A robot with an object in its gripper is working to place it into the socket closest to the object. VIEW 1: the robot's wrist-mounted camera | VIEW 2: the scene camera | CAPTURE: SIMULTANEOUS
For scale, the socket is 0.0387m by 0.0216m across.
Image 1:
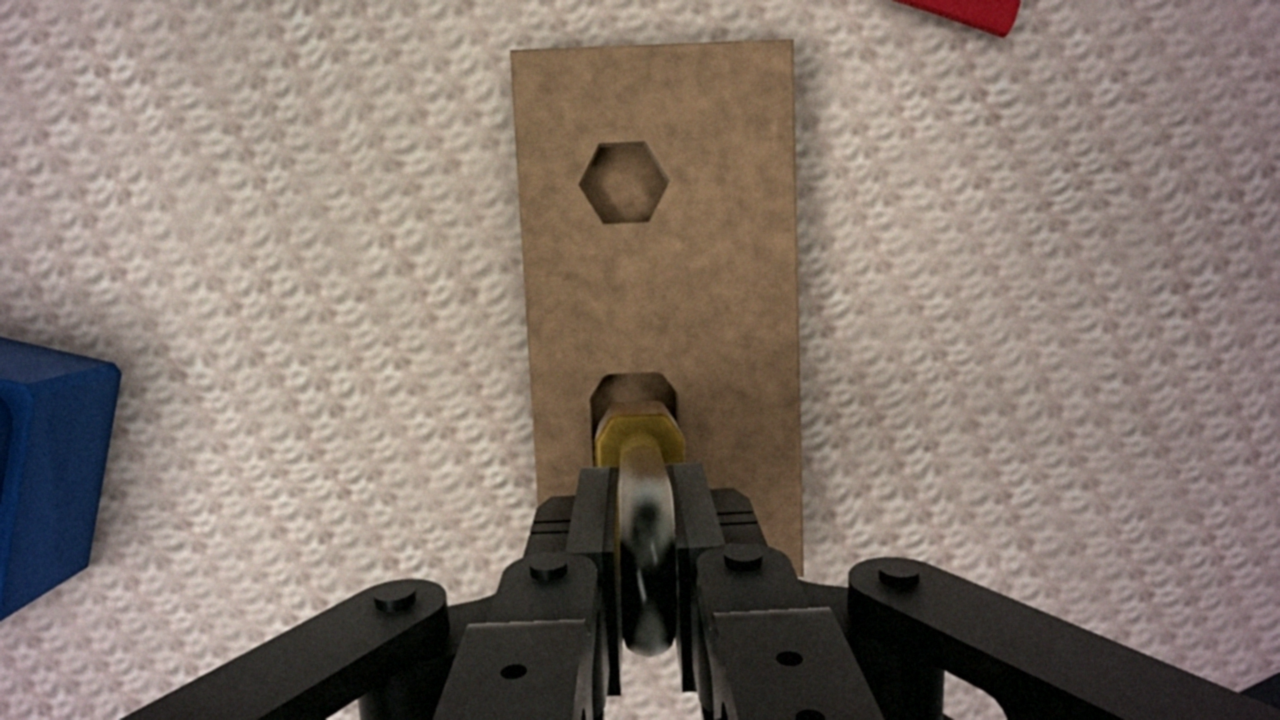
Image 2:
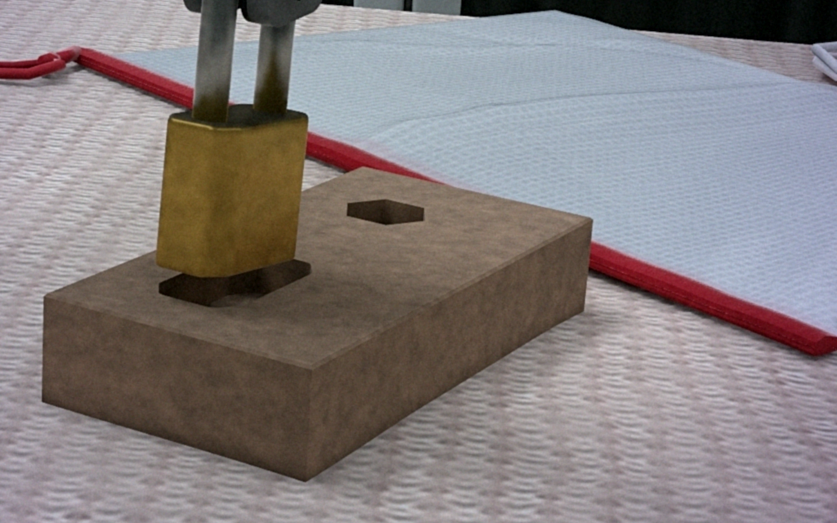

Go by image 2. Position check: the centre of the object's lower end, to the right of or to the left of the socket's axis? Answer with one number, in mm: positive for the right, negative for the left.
-2.3
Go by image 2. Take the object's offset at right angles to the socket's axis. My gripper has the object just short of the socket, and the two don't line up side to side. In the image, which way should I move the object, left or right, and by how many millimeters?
Right, 2.3 mm
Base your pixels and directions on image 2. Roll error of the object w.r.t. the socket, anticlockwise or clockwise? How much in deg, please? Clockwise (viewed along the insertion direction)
1.4 deg clockwise
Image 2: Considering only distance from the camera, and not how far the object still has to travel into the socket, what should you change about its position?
Move it farther from the camera
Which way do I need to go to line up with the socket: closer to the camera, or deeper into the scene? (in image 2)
Deeper into the scene.
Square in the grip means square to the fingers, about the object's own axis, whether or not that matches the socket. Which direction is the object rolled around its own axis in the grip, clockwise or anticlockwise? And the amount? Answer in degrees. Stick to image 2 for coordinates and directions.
1.3 deg clockwise
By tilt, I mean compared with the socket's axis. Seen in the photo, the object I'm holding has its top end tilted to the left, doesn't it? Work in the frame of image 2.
No
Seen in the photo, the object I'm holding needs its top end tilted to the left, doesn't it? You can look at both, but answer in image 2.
Yes
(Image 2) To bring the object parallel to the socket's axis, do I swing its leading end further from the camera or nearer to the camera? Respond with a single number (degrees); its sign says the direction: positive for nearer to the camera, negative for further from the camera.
-4.9
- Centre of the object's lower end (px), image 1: (638, 475)
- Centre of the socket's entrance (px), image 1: (636, 451)
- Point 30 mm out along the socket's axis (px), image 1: (639, 484)
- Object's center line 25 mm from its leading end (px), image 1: (640, 495)
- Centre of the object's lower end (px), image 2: (226, 260)
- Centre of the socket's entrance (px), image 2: (236, 278)
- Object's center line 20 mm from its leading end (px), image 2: (235, 168)
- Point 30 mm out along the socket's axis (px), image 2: (243, 143)
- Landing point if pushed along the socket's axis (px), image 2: (225, 283)
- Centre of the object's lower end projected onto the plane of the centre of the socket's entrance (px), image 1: (637, 469)
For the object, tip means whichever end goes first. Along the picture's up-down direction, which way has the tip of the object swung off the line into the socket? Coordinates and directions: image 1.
Downward
